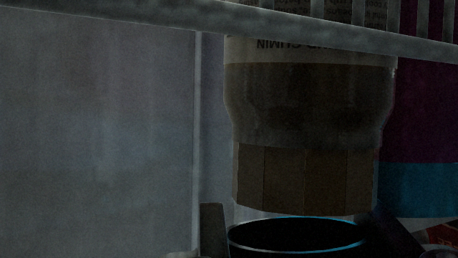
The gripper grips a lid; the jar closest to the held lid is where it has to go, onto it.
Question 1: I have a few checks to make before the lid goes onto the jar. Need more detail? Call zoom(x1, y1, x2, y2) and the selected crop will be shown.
zoom(200, 8, 450, 258)
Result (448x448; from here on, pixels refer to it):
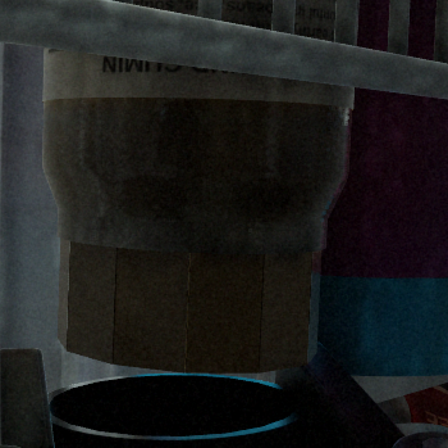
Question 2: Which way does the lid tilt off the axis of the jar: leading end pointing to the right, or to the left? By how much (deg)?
left, 4°
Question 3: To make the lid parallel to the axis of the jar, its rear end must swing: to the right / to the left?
left
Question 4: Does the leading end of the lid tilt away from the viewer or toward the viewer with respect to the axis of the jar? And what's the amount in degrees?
away, 1°
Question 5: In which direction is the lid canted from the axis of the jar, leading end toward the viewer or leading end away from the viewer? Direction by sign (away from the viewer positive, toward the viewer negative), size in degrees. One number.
1
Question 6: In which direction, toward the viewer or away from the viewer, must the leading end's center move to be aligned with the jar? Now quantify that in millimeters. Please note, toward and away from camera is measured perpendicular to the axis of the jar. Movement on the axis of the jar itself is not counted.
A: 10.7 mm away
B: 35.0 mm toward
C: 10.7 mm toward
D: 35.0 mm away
C
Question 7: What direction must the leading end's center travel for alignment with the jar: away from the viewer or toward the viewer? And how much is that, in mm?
toward, 10.7 mm
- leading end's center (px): (170, 402)
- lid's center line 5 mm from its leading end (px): (171, 432)
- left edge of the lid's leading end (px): (35, 402)
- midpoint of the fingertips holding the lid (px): (157, 394)
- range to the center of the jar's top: 14.9 cm
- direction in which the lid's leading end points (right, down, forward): [-0.04, -1.00, -0.06]
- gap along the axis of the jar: 11.3 mm
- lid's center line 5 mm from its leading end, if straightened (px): (169, 432)
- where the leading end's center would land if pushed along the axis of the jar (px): (173, 332)
